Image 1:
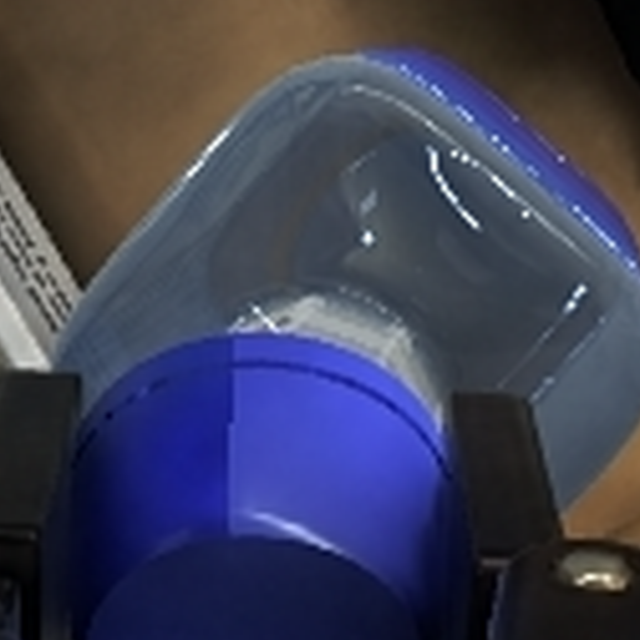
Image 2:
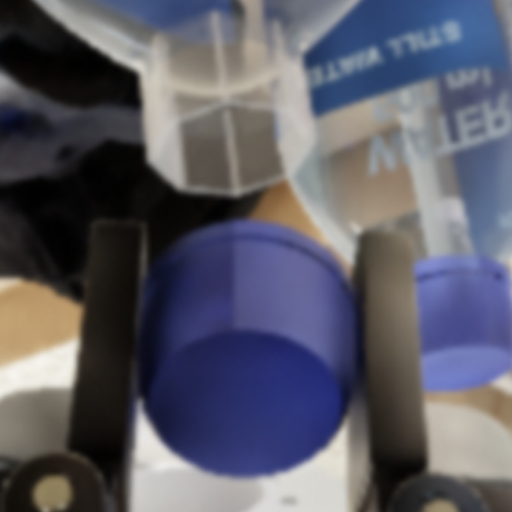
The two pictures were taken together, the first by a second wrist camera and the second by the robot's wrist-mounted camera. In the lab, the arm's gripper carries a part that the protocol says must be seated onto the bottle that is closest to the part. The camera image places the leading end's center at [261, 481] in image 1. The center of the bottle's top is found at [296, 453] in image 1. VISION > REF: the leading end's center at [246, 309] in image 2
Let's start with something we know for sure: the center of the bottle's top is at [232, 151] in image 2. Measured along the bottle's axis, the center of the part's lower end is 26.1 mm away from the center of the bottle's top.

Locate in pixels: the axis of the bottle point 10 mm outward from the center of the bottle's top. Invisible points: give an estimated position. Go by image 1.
[280, 474]
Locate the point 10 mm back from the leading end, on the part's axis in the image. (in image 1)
[257, 560]
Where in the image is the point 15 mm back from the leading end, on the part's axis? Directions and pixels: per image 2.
[245, 375]
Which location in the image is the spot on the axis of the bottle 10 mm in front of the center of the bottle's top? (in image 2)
[239, 205]
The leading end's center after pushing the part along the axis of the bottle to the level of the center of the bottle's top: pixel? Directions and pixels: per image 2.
[227, 161]
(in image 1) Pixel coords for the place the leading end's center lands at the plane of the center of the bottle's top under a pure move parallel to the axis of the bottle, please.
[303, 424]
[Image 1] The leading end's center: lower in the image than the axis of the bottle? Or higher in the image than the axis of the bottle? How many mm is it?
3 mm higher
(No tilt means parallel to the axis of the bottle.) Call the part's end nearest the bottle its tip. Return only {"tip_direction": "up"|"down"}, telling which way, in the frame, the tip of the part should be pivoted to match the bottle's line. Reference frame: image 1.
{"tip_direction": "down"}
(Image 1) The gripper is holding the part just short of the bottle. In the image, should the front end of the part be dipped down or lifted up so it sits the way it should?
down
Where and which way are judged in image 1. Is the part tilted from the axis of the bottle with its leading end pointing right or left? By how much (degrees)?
6° left
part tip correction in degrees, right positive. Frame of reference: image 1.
6
